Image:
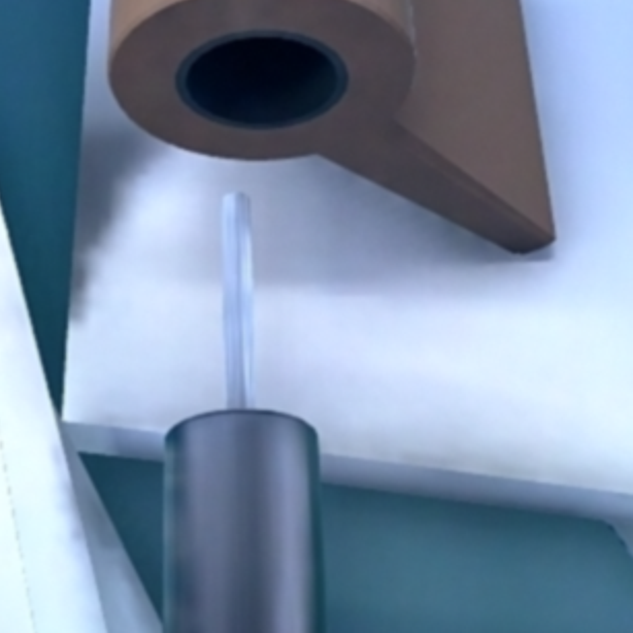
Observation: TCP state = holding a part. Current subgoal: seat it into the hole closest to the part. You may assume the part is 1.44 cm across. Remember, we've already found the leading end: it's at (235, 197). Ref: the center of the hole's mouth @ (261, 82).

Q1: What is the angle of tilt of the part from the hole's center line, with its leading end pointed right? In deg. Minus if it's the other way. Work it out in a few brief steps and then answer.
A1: Leading end at (235, 197)
30 mm back along its center line: (242, 471)
If it were straight, that would be at (238, 475)
The difference has a component of 4.1 px right
At about 10.68 px/mm, that's 4.1 / 10.68 = 0.4 mm
Its tail end leans asin(0.4 / 30) = 1° that way, so its leading end points left
So: -1
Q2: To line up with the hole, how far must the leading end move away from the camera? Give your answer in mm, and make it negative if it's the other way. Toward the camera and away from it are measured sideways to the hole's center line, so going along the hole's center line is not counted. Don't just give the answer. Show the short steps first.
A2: Leading end at (235, 197), hole at (261, 82)
Gap along the axis ≈ 11.2 mm
Pushed straight in, it lands at (234, 108)
Its miss has a component of 25.6 px away from the camera
Scale that way ≈ 5.2 px/mm
Offset = 25.6 / 5.2 = 4.9 mm
So: -4.9
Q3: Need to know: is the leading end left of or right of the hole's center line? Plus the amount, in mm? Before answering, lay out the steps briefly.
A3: Leading end at (235, 197), hole at (261, 82)
Gap along the axis ≈ 11.2 mm
Pushed straight in, it lands at (234, 108)
Its miss has a component of 27.4 px left
Scale that way ≈ 9.23 px/mm
Offset = 27.4 / 9.23 = 3.0 mm
So: left, 3.0 mm
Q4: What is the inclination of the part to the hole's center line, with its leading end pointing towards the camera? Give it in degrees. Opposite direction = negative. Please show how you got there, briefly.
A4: Leading end at (235, 197)
30 mm back along its center line: (242, 471)
If it were straight, that would be at (238, 475)
The difference has a component of 3.5 px towards the camera
At about 3.14 px/mm, that's 3.5 / 3.14 = 1.1 mm
Its tail end leans asin(1.1 / 30) = 2° that way, so its leading end points away from the camera
So: -2
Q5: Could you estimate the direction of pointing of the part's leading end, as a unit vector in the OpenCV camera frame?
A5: [-0.02, -0.86, 0.51]
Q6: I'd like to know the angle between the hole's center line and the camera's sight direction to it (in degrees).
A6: 55°
